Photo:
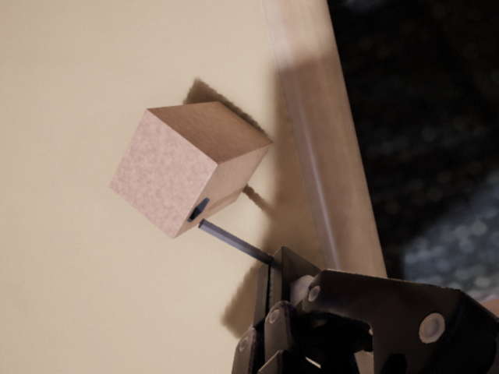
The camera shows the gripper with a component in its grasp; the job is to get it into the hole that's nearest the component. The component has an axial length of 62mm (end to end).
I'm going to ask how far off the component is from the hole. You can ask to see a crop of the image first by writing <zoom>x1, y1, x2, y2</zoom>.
<zoom>170, 180, 270, 280</zoom>
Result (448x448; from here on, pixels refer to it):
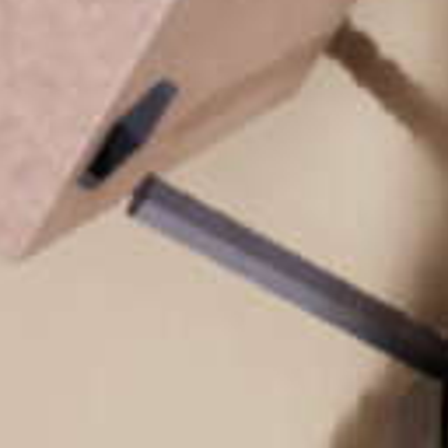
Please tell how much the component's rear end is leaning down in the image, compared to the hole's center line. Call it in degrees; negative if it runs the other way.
-10
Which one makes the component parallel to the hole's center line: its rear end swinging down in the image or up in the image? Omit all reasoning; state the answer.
Down
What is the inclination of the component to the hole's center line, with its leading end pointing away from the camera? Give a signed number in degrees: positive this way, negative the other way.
-30
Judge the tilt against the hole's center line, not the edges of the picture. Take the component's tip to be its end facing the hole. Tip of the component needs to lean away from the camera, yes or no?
Yes
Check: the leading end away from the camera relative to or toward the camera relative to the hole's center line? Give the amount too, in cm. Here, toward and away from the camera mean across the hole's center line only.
0.16 cm away
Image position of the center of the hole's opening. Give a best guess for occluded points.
(128, 135)
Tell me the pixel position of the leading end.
(140, 194)
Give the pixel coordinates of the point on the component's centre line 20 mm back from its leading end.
(335, 301)
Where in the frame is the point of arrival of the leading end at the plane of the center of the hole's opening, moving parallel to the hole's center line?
(107, 168)
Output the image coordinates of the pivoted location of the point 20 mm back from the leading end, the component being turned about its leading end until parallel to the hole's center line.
(327, 347)
